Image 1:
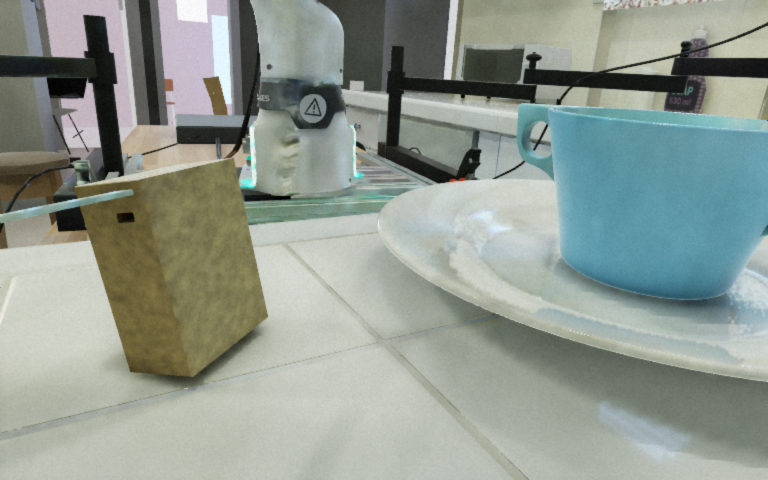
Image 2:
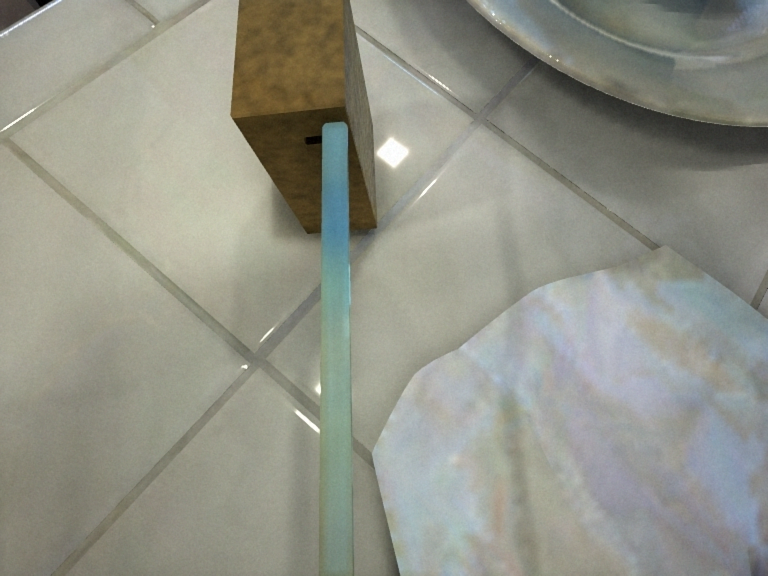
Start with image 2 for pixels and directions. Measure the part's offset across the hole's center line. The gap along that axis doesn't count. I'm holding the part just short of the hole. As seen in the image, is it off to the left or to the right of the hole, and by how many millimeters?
To the right, 3.4 mm
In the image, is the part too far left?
No
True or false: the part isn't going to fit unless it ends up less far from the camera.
False
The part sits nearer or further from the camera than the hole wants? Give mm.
Nearer, 7.4 mm.
